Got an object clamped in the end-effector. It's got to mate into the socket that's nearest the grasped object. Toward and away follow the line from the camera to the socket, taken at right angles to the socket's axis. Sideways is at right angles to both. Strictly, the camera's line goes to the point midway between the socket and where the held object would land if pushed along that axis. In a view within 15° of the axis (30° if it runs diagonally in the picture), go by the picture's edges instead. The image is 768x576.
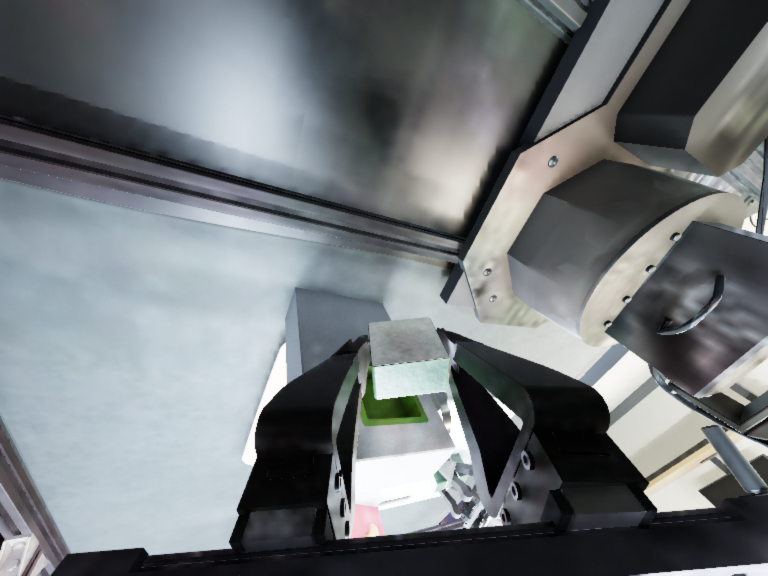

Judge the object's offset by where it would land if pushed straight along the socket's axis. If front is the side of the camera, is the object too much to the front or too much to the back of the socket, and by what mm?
Too much to the front, 11.1 mm.

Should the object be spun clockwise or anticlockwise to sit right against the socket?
anticlockwise

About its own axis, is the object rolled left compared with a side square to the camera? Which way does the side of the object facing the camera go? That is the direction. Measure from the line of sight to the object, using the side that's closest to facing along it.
no

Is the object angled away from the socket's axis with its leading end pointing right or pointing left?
right

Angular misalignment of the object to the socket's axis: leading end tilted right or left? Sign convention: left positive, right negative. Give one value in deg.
-25.3

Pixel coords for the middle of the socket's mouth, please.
(386, 389)

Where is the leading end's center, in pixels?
(405, 370)

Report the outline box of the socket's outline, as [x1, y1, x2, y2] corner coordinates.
[352, 364, 422, 419]

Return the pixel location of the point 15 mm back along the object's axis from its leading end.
(404, 347)

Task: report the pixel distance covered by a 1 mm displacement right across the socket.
1.6

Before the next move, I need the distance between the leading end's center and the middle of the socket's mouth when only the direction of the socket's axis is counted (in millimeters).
29.5

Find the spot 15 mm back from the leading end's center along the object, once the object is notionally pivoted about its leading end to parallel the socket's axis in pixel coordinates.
(417, 350)

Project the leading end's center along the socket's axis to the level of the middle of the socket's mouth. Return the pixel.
(383, 404)
